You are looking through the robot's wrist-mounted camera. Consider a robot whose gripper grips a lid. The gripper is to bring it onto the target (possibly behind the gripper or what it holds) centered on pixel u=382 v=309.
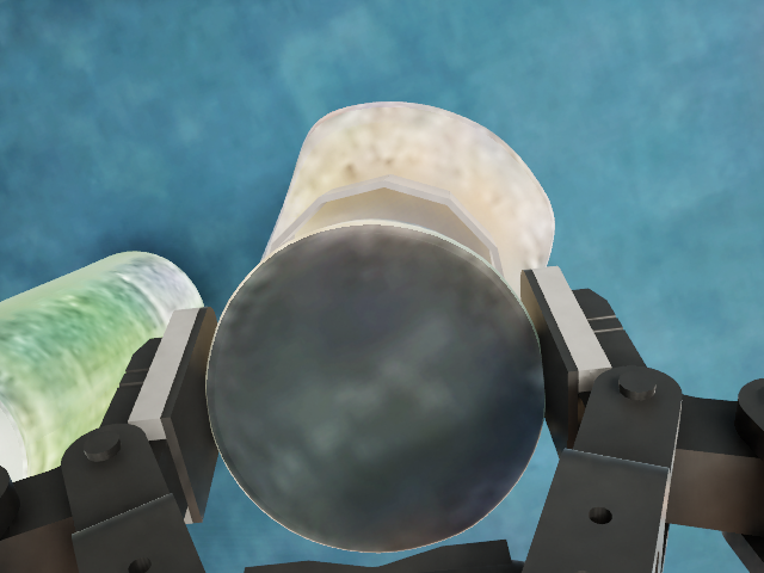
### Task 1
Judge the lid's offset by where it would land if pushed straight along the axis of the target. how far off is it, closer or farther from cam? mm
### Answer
farther, 9.9 mm
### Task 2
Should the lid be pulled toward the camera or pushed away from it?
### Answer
pulled
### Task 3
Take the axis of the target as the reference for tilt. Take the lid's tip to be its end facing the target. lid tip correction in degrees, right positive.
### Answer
2.6
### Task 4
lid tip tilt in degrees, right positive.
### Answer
-2.6
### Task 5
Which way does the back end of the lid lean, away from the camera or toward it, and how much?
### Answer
Toward the camera, 6.3 degrees.
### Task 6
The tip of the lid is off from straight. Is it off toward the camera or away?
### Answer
away
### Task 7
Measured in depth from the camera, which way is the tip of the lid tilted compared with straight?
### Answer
Away from the camera
